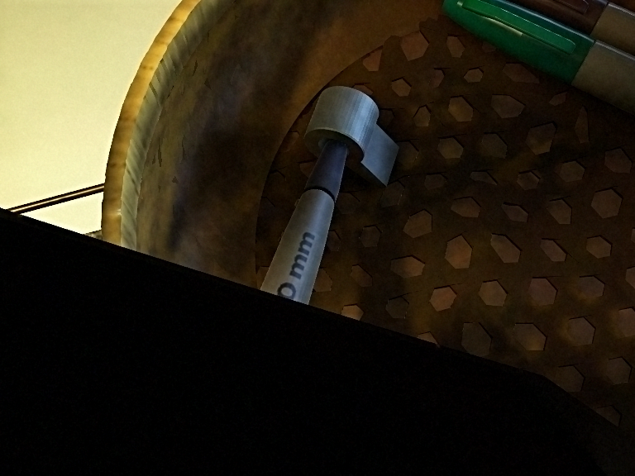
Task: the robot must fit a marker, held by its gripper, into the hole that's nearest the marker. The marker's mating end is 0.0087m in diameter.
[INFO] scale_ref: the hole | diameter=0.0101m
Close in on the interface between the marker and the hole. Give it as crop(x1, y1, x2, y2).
crop(280, 100, 420, 240)
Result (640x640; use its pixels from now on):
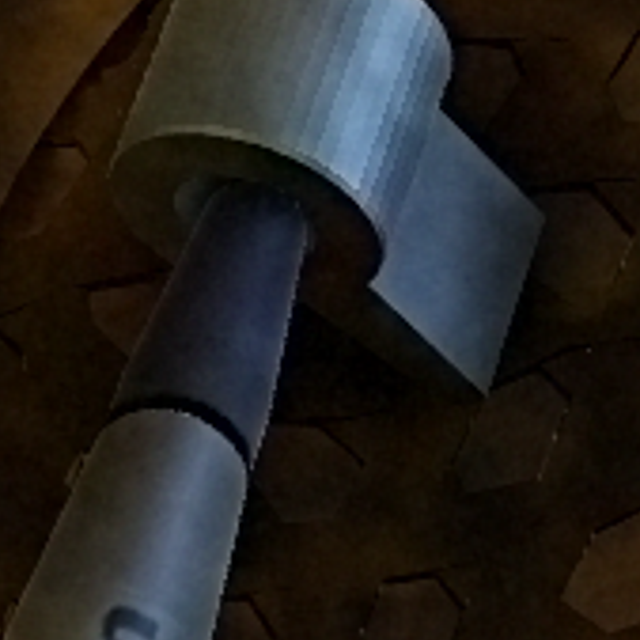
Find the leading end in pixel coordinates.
[256, 221]
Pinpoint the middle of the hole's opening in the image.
[244, 221]
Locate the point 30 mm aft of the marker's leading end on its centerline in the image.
[154, 517]
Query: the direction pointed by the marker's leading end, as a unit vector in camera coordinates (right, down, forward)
[0.22, -0.68, 0.70]
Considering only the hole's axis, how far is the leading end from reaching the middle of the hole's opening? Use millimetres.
1.1 mm
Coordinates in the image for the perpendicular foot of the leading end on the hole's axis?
[239, 234]
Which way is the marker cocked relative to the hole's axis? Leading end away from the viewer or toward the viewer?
Away
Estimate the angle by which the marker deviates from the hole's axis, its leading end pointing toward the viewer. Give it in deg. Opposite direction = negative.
-21
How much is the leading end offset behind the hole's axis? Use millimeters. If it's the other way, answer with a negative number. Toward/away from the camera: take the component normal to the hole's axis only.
-2.4
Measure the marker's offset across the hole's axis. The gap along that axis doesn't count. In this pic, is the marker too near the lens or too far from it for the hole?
Too near
